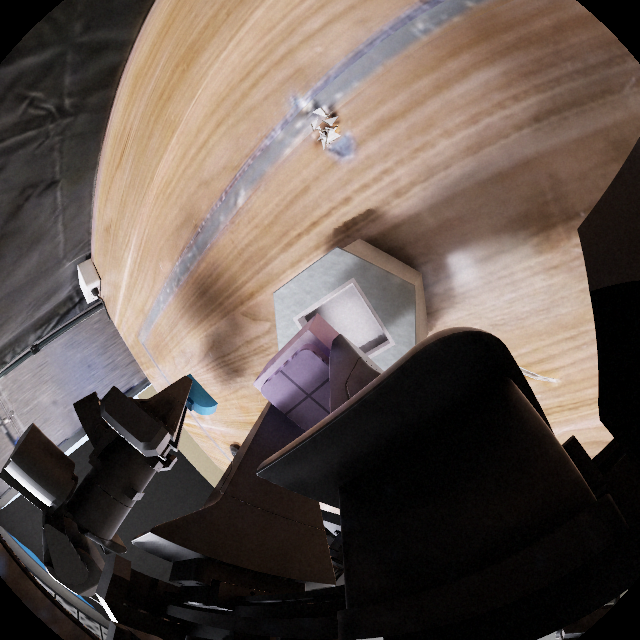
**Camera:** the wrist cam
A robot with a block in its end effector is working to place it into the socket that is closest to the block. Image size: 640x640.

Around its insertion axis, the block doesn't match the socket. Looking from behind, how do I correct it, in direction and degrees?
Clockwise by 11°

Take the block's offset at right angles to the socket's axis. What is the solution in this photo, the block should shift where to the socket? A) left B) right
B

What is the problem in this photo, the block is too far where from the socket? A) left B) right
A

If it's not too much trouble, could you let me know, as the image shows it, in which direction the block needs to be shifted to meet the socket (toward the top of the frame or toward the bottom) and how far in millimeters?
Toward the top of the frame, 9 mm

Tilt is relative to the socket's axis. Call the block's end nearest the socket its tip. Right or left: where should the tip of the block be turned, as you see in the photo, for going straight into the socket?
right

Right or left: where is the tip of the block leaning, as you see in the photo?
left

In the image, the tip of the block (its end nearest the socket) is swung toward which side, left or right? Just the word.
left

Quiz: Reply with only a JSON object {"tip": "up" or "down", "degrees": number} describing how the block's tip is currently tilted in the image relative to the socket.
{"tip": "up", "degrees": 8}

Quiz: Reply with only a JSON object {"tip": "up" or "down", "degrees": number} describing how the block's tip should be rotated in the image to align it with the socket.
{"tip": "down", "degrees": 8}

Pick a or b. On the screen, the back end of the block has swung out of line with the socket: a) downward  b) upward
a
